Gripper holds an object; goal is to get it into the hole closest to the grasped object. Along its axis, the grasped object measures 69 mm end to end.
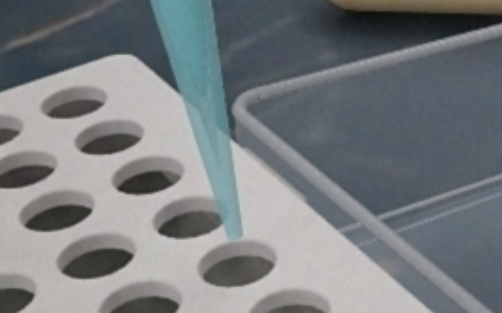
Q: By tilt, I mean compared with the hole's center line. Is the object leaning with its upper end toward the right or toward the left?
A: Its upper end is leaning toward the left.

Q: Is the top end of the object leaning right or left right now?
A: Left

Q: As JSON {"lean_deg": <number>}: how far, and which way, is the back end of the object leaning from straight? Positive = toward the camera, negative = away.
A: {"lean_deg": -7.1}

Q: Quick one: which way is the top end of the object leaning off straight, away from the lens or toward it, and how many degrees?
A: Away from the lens, 7.1°
